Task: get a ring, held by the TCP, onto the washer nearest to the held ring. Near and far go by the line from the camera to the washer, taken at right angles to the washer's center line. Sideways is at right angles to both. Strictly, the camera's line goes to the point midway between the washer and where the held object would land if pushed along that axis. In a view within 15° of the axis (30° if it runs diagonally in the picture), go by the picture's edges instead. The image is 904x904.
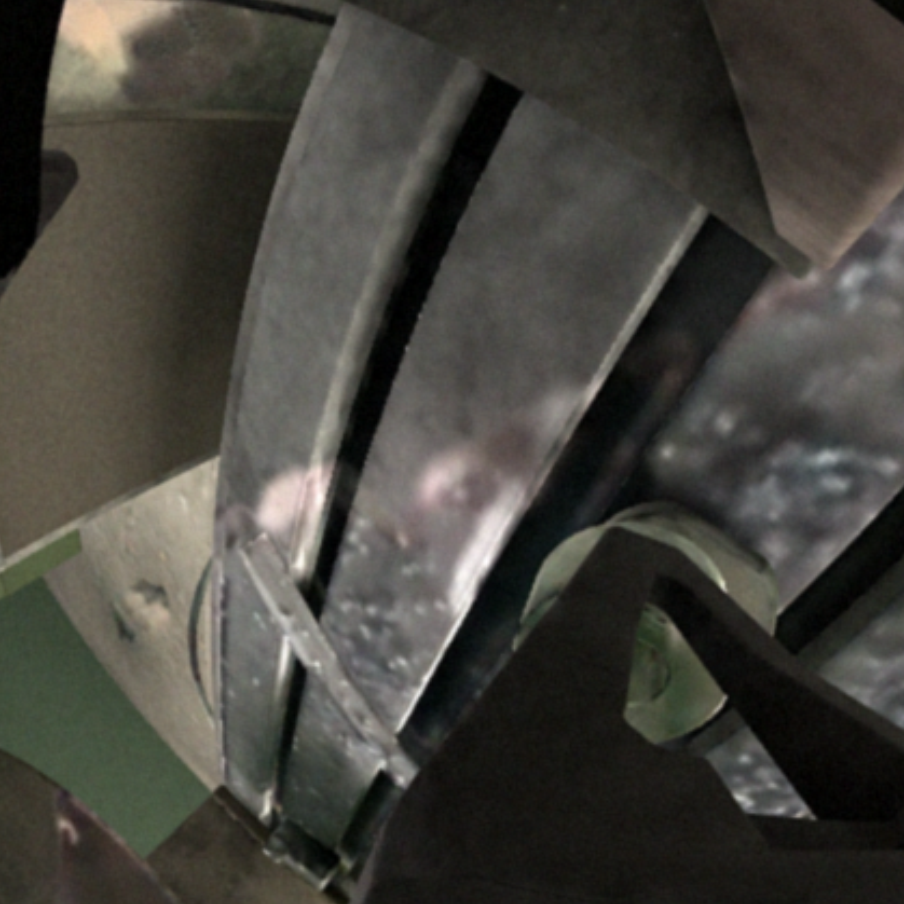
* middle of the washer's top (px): [670, 608]
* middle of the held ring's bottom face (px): [629, 607]
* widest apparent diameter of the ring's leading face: 193 px
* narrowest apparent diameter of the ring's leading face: 157 px
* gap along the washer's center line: 8 mm
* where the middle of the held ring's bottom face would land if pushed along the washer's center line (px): [642, 585]
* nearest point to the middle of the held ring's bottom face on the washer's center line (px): [659, 631]
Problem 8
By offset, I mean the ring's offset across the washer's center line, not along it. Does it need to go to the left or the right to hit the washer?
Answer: right
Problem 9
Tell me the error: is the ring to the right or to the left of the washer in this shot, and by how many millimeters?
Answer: To the left, 8 millimeters
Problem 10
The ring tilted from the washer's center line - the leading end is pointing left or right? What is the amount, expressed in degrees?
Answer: left, 13.9°
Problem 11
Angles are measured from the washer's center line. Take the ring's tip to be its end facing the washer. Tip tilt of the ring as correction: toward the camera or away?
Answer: As correction, the tip should be tilted 5.5° toward the camera.
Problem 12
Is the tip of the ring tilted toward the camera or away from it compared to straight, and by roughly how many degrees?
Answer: Away from the camera, 5.5°
